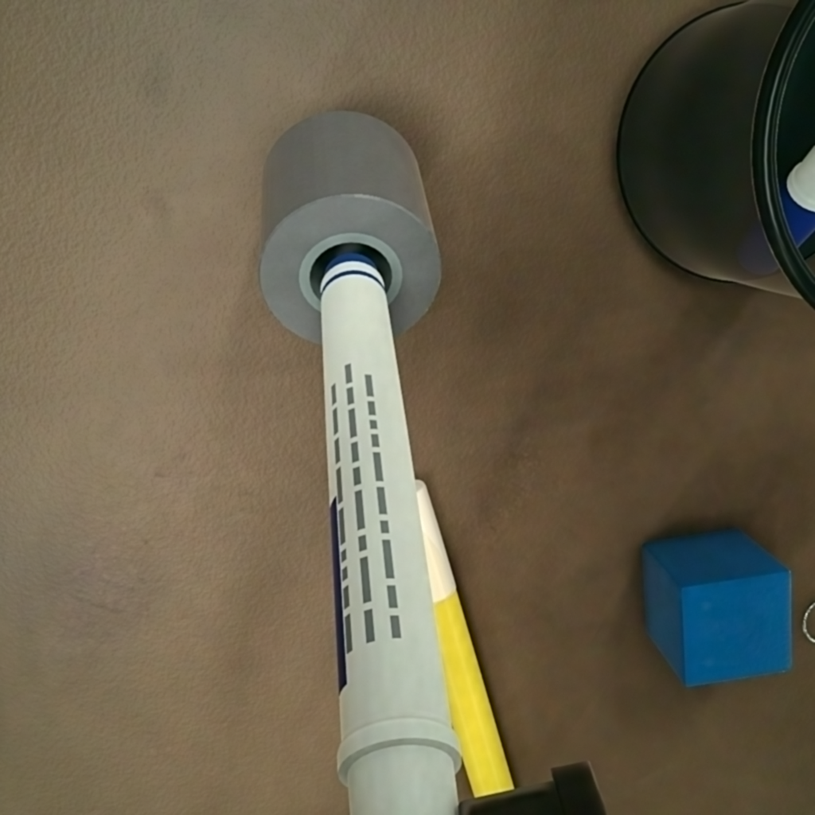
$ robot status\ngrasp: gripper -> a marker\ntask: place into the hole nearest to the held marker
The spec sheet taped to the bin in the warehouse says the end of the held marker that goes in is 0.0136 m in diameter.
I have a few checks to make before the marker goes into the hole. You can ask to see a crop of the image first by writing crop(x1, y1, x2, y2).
crop(220, 240, 470, 490)
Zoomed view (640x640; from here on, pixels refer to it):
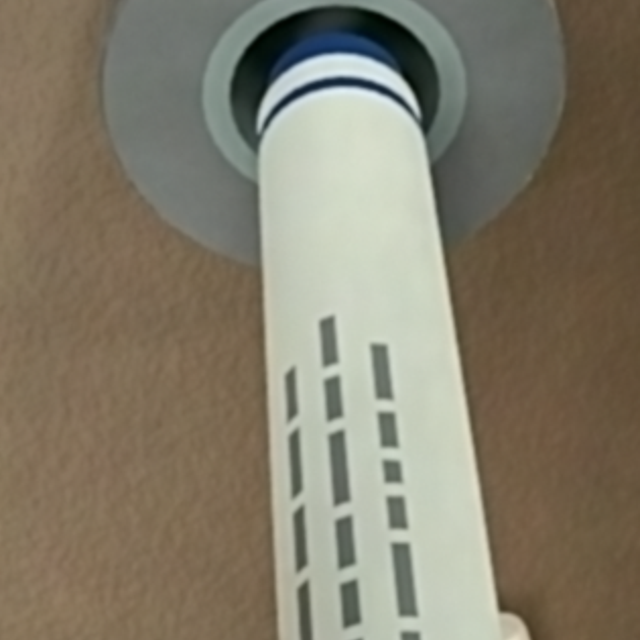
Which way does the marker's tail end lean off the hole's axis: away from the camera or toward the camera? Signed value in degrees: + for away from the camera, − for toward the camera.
-1
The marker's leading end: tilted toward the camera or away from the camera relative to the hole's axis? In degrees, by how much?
Away, 1°
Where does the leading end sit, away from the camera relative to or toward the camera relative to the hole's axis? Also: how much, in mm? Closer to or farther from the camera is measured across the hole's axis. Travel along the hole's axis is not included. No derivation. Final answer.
Toward, 3 mm
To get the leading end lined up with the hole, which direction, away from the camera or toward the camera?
Away
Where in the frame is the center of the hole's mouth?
(335, 96)
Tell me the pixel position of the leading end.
(335, 89)
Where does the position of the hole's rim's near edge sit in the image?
(326, 5)
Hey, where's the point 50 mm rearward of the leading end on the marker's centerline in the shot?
(376, 502)
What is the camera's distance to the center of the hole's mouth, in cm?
18.9 cm
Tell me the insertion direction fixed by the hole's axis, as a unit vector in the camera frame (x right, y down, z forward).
[-0.11, -0.68, 0.73]
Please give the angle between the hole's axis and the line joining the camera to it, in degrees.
34°
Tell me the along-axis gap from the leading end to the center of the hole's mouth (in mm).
3 mm
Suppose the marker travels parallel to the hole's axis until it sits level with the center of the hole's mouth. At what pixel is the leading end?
(333, 71)
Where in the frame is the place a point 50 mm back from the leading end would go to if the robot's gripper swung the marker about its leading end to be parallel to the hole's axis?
(378, 510)
